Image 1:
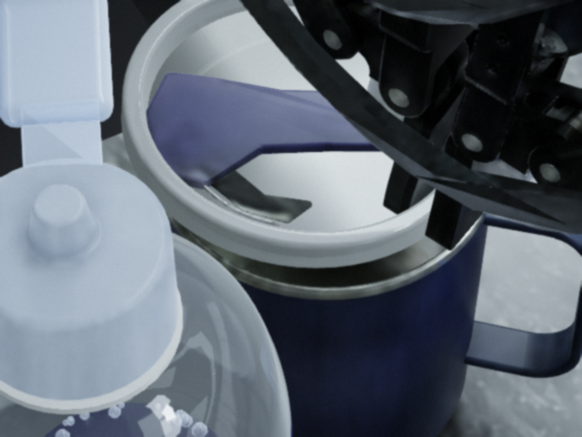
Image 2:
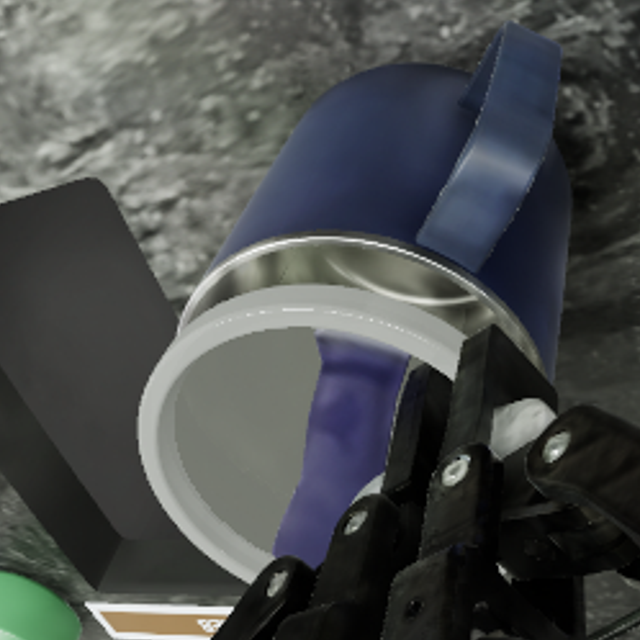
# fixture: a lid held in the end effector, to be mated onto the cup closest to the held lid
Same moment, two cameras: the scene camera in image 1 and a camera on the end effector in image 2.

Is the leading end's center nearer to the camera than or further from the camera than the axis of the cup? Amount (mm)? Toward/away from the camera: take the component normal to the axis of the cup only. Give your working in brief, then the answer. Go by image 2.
Image 2: leading end at [339, 458], cup at [355, 401]
Image 1: leading end at [301, 123], cup at [325, 153]
Let g be the gap along the axis, d the offset away from image 2's camera, and s the offset to the right in image 2
s ≈ 0.9 mm
In image 2 it looks 13.2 mm out along the axis: 0.71 g + 0.71 d = 13.2
In image 1 it looks -6.2 mm across the axis (right is positive): -1.0 d - 0.03 s = -6.2
Solving: g = 12.4 mm, d = 6.2 mm
So: further, 6.2 mm
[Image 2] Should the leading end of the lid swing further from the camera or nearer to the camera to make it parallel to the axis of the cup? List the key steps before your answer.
If it were straight, the lid would be seen about 49° from end-on
It's seen about 44° from end-on
Its tail end leans 49 - 44 = 5° nearer to the camera, so its leading end points further from the camera
So: nearer
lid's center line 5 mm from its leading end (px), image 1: [303, 109]
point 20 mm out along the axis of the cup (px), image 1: [327, 101]
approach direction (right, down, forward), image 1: [-0.01, 0.61, 0.79]
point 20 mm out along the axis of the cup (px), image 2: [333, 464]
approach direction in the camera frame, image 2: [0.26, -0.71, 0.66]
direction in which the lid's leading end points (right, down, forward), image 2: [0.25, -0.65, 0.72]
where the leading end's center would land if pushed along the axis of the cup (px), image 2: [352, 420]
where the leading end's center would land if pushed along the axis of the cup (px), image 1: [300, 154]
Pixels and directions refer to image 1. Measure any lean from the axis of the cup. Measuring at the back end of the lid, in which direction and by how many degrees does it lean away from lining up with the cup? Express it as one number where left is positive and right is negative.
-5°
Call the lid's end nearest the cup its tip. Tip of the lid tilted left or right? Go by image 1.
Left
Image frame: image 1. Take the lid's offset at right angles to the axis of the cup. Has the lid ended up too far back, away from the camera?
No
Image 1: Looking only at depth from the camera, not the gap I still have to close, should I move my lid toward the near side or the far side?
Toward the far side.
